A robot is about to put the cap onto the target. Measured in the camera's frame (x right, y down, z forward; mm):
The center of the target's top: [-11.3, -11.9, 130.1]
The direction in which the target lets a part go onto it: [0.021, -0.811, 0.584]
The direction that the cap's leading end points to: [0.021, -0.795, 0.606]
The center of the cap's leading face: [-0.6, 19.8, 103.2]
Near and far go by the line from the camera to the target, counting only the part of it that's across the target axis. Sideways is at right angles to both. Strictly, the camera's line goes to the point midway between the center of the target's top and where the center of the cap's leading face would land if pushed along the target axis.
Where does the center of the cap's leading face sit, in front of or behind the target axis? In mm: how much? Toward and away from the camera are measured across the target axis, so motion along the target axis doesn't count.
4.1 mm in front

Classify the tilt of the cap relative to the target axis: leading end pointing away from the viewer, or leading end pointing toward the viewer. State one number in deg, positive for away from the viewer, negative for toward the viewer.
2

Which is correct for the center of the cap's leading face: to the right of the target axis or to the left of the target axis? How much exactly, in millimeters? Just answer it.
11.3 mm right
